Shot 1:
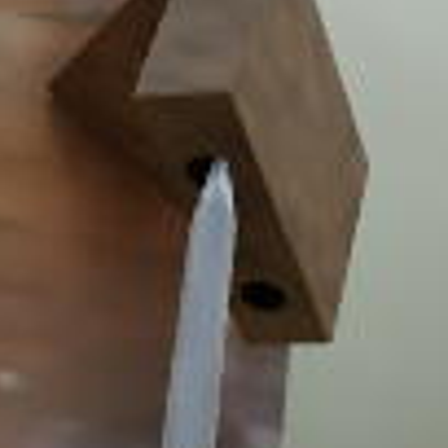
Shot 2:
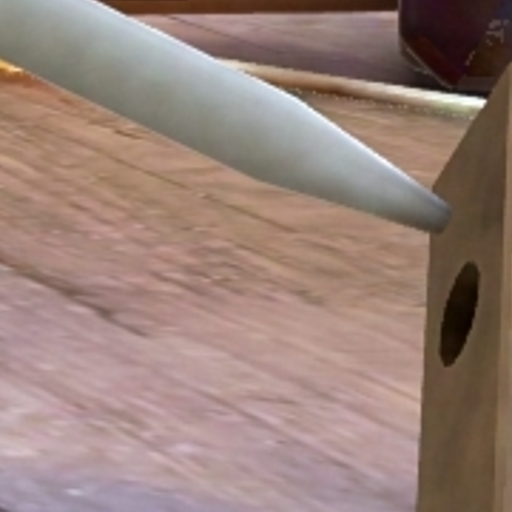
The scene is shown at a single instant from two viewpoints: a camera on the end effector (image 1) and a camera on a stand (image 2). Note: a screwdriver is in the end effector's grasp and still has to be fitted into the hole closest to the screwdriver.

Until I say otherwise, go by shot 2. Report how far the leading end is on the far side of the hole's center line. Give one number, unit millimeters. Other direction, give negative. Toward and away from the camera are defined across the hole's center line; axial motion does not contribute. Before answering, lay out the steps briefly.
Shot 2: leading end at [444, 221], hole at [459, 313]
Shot 1: leading end at [221, 164], hole at [209, 173]
Let g be the gap along the axis, d the offset away from shot 2's camera, and s the offset downward in shot 2
s ≈ -5.3 mm
In shot 2 it looks 2.3 mm out along the axis: 0.96 g + 0.27 d = 2.3
In shot 1 it looks 1.1 mm across the axis (right is positive): -0.99 d - 0.16 s = 1.1
Solving: g = 2.5 mm, d = -0.3 mm
Answer: -0.3

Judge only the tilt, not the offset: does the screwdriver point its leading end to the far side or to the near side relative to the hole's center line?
Far side

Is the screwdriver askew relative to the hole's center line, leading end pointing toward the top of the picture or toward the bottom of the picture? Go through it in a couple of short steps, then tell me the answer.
Leading end at [444, 221]
20 mm back along its center line: [158, 82]
If it were straight, that would be at [134, 138]
The difference has a component of 59.5 px toward the top of the picture
At about 16.81 px/mm, that's 59.5 / 16.81 = 3.5 mm
Its rear end leans asin(3.5 / 20) = 10° that way, so its leading end points toward the bottom of the picture
Answer: Down
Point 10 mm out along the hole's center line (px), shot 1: [192, 227]
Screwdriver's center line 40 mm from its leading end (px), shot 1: [189, 384]
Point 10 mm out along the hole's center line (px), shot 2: [306, 273]
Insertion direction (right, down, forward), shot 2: [0.93, 0.22, 0.29]
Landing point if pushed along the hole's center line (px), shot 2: [481, 231]
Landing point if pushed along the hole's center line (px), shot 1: [225, 151]

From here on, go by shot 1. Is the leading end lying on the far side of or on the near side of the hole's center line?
Near side
